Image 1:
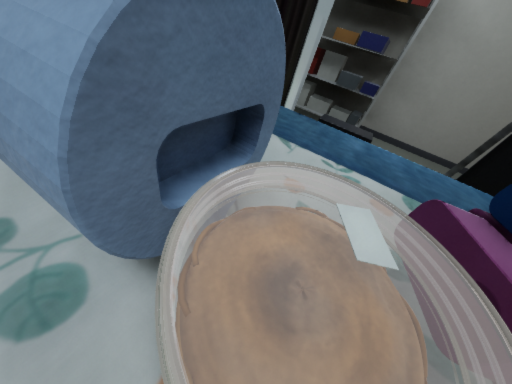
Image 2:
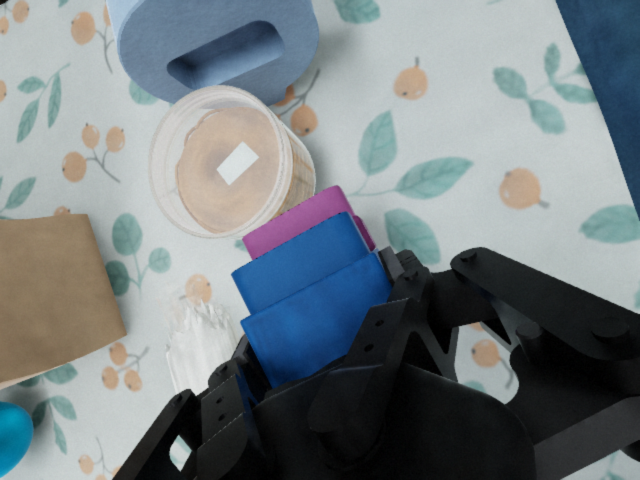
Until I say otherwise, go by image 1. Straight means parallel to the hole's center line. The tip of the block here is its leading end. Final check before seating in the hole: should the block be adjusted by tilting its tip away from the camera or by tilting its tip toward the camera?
It should be adjusted by tilting its tip 11.1° away from the camera.

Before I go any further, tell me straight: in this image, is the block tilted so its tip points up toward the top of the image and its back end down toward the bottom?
No

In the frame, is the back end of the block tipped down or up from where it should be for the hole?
up

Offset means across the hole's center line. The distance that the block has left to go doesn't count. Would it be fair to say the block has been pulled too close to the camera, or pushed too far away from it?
pushed

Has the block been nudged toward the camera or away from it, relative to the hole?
Away from it
